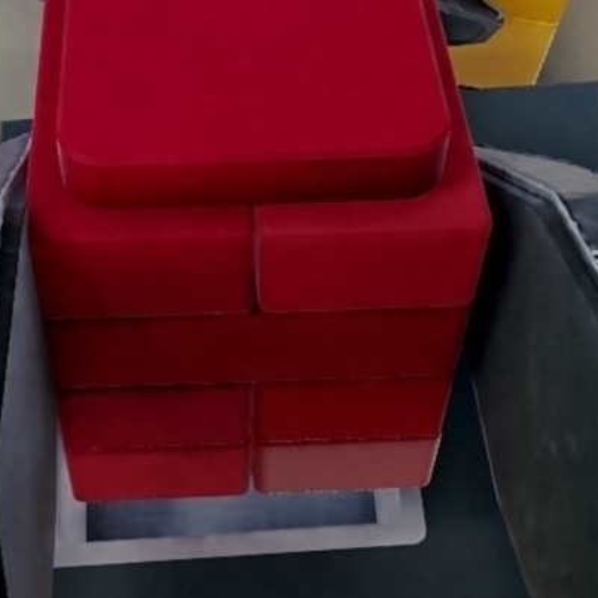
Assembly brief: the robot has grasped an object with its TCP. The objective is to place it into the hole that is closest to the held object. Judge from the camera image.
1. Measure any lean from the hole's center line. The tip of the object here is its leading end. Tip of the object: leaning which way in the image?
Left
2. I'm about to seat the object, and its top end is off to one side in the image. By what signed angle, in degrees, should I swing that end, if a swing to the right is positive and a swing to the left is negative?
-2°
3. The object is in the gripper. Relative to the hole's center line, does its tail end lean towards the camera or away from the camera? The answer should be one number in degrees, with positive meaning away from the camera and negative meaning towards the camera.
+15
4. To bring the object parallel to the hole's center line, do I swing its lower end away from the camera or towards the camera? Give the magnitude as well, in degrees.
Away, 15°
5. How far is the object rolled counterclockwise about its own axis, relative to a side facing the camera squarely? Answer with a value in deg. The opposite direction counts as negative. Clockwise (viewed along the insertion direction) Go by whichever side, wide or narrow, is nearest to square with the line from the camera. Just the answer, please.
+4
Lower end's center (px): (241, 342)
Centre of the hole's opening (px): (219, 363)
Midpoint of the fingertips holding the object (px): (237, 185)
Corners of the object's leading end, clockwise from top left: (84, 220), (380, 209), (431, 489), (71, 504)
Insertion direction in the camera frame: [0.04, 0.52, 0.86]
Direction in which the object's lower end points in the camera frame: [0.01, 0.72, 0.69]
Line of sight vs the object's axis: 32°
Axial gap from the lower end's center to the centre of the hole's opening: 6.7 mm
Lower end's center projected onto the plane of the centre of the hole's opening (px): (242, 362)
